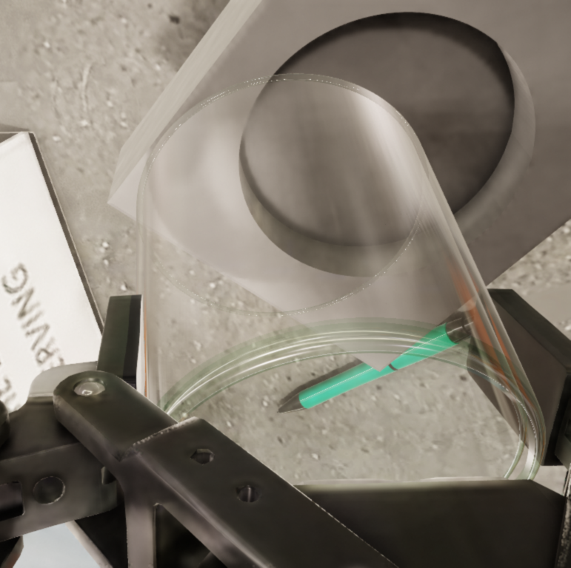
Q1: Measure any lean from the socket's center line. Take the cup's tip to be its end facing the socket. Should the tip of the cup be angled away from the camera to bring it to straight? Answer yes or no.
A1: yes

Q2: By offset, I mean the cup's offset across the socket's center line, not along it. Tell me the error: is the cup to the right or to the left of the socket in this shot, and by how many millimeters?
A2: To the left, 31.2 millimeters

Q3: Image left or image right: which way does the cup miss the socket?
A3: Image left

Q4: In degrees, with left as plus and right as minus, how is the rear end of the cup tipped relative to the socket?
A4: -2°

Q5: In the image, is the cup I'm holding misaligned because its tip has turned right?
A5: No

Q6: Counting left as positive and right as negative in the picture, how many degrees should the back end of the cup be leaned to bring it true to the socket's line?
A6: 2°
